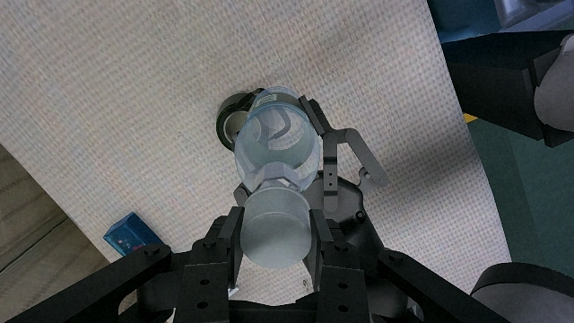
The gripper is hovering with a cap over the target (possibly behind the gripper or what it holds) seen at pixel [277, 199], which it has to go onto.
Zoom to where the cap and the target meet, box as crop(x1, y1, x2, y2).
crop(240, 170, 360, 290)
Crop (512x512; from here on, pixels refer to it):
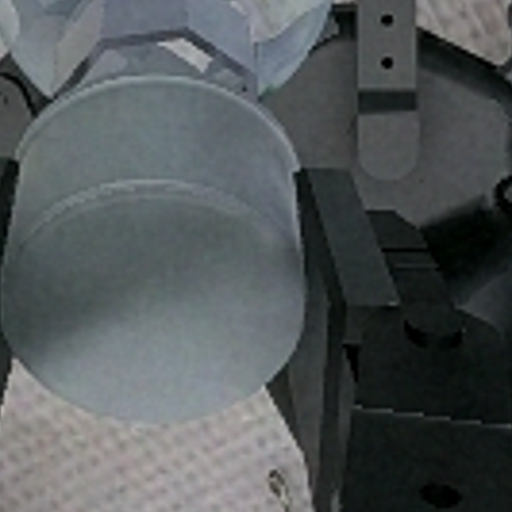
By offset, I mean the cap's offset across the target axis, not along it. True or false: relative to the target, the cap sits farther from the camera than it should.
True
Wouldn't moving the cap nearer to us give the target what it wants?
Yes
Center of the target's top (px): x=158, y=127
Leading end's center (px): x=156, y=189
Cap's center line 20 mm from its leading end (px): x=152, y=303
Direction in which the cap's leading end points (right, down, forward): [-0.01, -0.44, 0.90]
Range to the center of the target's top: 16.0 cm
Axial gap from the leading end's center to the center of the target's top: 7.2 mm
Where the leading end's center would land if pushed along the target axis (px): x=157, y=159
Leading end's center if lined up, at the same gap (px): x=158, y=156
